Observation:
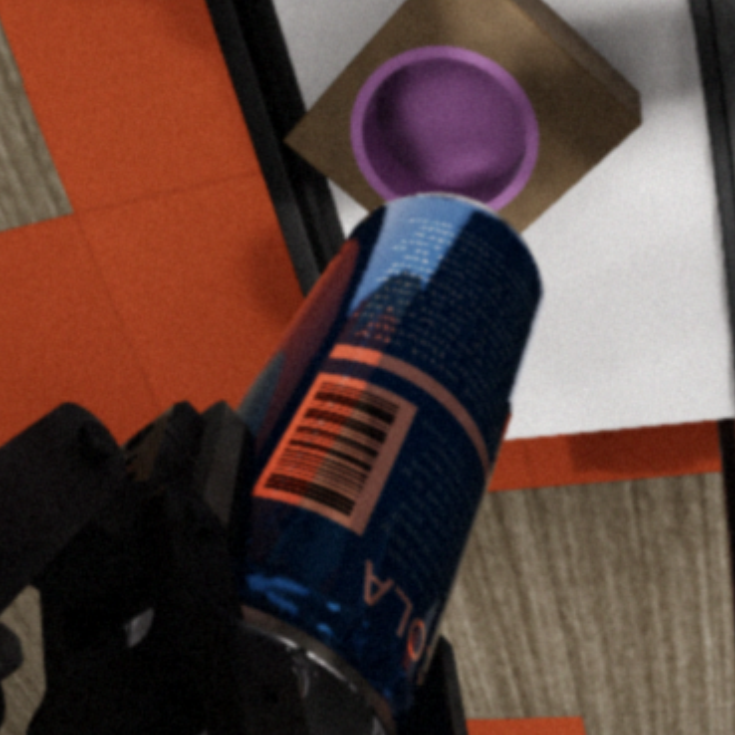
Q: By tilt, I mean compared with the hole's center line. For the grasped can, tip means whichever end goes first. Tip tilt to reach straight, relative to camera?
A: 6° away from the camera.

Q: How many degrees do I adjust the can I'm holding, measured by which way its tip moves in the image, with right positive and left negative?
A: -4°

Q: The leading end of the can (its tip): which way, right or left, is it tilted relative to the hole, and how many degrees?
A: Right, 4°

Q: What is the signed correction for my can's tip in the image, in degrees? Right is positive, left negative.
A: -4°

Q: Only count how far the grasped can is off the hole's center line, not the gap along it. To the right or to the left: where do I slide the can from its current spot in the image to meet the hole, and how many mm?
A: To the left, 15.5 mm
